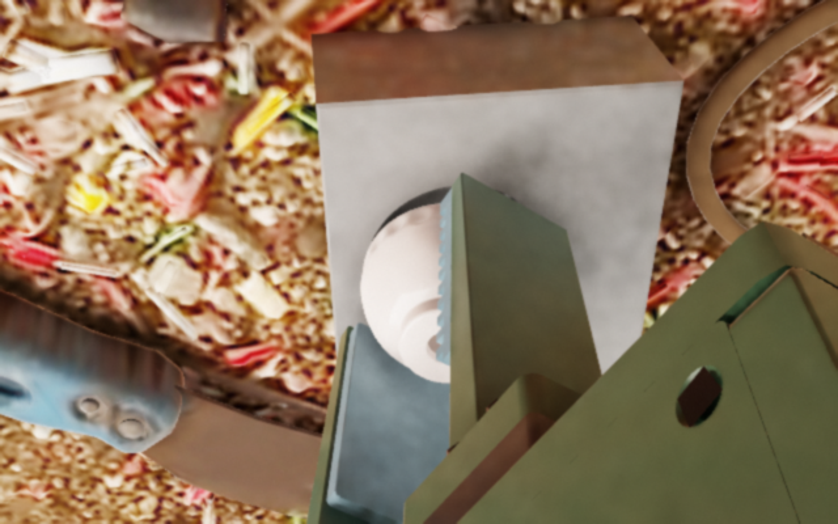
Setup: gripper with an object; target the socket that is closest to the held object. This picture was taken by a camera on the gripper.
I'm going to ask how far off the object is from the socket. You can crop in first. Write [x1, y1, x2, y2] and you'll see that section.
[240, 114, 650, 524]
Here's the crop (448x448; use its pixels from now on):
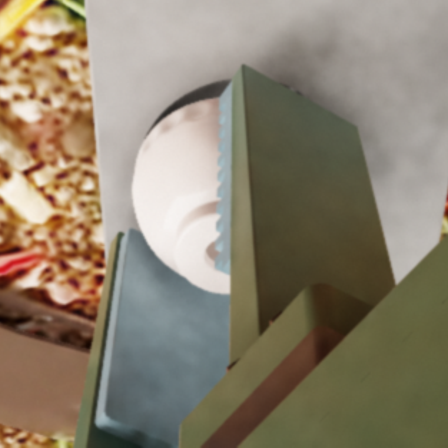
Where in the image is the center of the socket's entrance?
(236,162)
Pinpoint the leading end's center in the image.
(228,176)
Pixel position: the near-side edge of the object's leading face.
(209,97)
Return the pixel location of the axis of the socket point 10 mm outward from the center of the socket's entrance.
(245,194)
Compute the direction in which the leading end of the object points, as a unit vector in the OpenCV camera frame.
[0.04, -0.57, 0.82]
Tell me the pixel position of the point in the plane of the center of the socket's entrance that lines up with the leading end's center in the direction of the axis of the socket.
(225,162)
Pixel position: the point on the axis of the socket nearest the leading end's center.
(240,176)
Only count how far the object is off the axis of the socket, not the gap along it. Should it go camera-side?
No.
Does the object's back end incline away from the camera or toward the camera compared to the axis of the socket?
toward
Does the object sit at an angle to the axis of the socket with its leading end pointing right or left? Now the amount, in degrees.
right, 9°
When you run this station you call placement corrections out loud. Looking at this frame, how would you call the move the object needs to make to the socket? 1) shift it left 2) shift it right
2
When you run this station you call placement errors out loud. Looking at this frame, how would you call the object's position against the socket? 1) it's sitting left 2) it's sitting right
1
